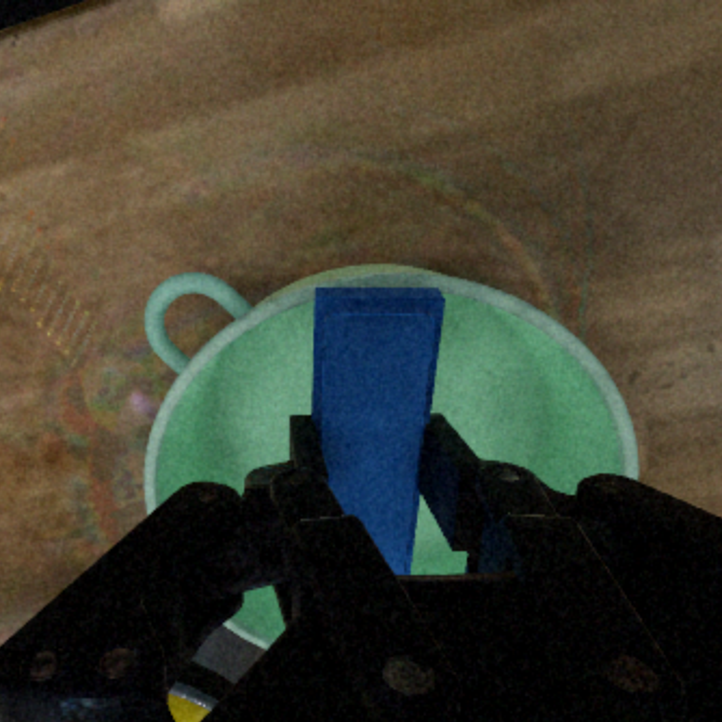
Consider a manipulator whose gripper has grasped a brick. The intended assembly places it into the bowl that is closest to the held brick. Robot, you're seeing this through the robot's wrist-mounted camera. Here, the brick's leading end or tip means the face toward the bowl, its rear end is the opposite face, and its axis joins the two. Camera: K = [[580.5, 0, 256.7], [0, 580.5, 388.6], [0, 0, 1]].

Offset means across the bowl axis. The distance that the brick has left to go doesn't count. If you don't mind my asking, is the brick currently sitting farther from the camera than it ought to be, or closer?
closer
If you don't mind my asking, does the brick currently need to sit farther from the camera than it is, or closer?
farther
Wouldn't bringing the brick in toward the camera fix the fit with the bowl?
No
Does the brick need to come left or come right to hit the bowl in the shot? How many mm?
Right, 1.6 mm
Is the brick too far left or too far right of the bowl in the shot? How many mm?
Left, 1.6 mm
